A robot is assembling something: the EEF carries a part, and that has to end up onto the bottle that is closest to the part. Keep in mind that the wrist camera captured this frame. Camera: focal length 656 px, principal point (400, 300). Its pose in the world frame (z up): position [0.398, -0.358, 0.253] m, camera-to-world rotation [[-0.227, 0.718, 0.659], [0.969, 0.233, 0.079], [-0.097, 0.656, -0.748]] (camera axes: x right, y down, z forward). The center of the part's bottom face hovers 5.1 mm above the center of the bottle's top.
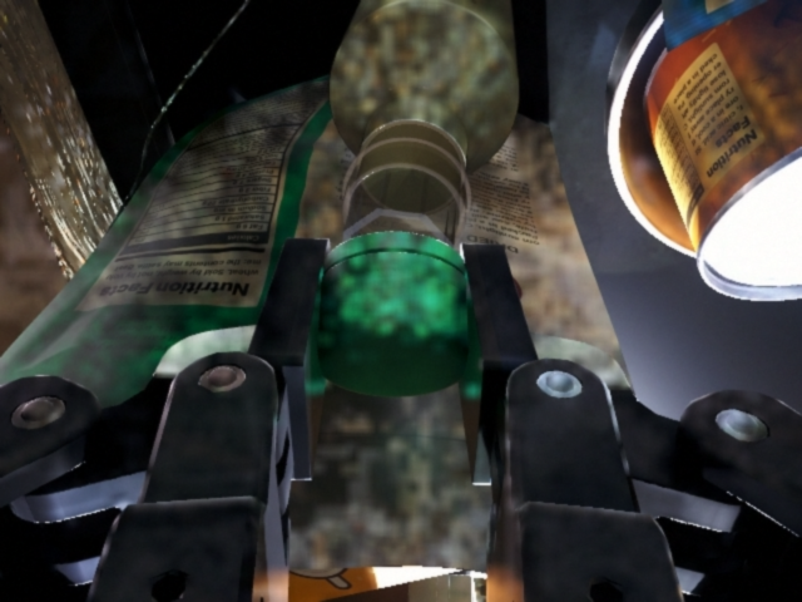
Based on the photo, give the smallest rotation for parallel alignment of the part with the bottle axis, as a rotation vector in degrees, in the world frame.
[9, -16, 0]

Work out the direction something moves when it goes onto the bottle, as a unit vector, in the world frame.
[0.00, 0.00, -1.00]

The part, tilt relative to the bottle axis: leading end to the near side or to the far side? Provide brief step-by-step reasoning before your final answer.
If it were straight, the part would be seen about 39° from end-on
It's seen about 57° from end-on
Its tail end leans 57 - 39 = 18° to the far side, so its leading end points to the near side
=> Near side

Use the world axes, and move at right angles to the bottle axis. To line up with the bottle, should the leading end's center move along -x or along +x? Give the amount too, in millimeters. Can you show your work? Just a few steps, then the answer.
Move right ≈ -0.2 mm, along [-0.09, 1.00, 0.00]
Move to the far side ≈ 0.0 mm, along [1.00, 0.09, 0.00]
x: -0.2 × -0.09 + 0.0 × 1.0 = 0.0 mm
=> 0.0 mm

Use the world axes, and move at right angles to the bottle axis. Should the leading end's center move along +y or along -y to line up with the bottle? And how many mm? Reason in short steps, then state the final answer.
Move right ≈ -0.2 mm, along [-0.09, 1.00, 0.00]
Move to the far side ≈ 0.0 mm, along [1.00, 0.09, 0.00]
y: -0.2 × 1.0 + 0.0 × 0.09 = -0.2 mm
=> -y, 0.2 mm

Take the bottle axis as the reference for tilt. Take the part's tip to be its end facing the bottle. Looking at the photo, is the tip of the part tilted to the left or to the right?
To the left.

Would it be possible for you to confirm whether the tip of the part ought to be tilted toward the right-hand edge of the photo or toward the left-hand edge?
It ought to be tilted toward the right-hand edge.
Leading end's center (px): (394, 275)
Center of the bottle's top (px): (396, 257)
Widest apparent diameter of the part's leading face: 146 px
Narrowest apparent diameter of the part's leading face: 81 px
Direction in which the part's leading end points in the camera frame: [0.01, -0.85, 0.52]
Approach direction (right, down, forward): [0.10, -0.66, 0.75]
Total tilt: 18°
